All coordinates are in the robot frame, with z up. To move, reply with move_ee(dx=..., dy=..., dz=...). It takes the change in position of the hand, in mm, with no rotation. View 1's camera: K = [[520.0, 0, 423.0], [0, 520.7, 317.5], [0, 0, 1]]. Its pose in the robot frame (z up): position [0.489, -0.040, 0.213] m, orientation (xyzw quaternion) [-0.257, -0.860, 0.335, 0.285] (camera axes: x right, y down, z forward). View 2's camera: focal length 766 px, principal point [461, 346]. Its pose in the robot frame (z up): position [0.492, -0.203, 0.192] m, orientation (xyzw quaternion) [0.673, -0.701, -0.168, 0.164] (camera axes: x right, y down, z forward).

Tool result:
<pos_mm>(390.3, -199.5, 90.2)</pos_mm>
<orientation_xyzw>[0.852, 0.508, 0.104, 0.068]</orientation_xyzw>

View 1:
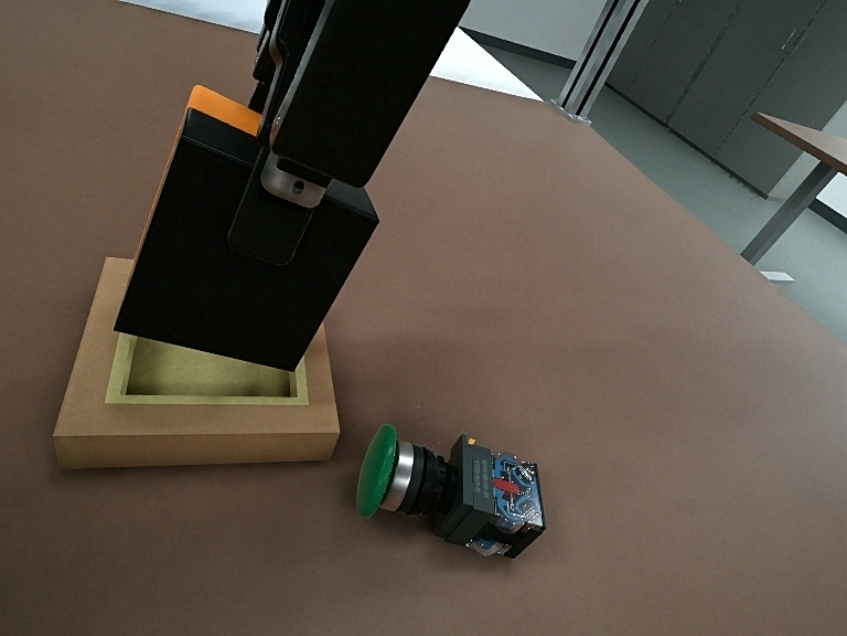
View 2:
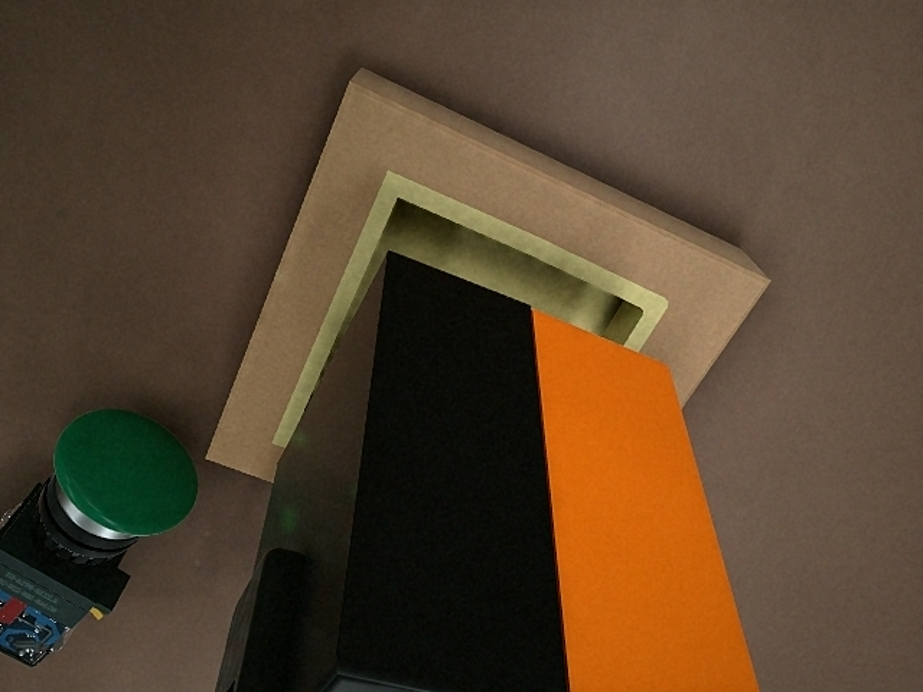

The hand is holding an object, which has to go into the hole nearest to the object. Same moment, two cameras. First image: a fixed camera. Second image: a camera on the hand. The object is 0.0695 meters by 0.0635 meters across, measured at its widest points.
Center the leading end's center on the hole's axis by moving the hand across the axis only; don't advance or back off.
move_ee(dx=-3.5, dy=-0.4, dz=0.0)
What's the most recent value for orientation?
[0.852, 0.508, 0.104, 0.068]
